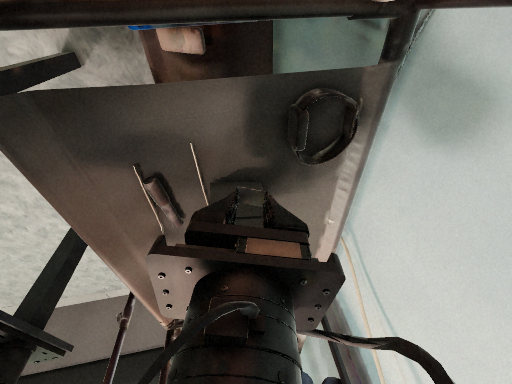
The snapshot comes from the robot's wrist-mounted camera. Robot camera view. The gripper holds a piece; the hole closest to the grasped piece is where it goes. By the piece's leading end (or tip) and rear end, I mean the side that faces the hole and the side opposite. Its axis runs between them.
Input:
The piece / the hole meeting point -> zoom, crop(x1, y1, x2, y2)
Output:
crop(190, 160, 290, 260)
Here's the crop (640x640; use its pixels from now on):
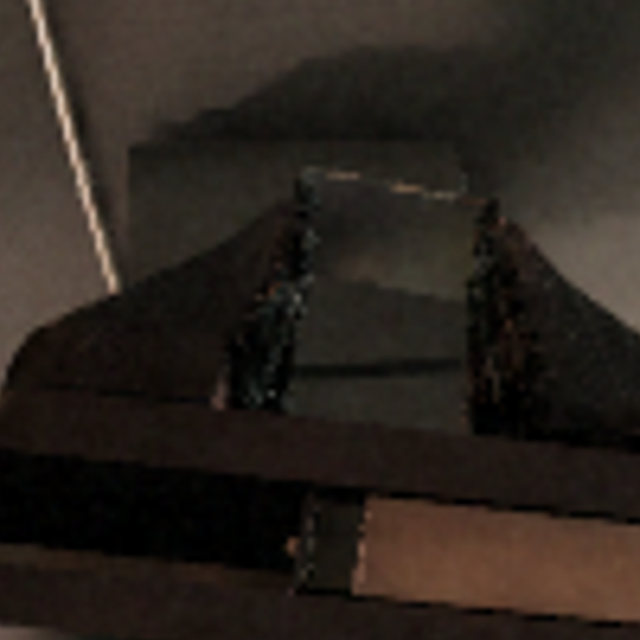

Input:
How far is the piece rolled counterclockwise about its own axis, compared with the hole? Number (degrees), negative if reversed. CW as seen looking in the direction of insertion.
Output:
-19

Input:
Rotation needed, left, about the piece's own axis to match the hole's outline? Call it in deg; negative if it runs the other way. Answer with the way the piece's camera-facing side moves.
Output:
-19
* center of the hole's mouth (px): (379, 369)
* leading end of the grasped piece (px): (387, 286)
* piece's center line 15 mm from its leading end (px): (396, 211)
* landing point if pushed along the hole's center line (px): (377, 370)
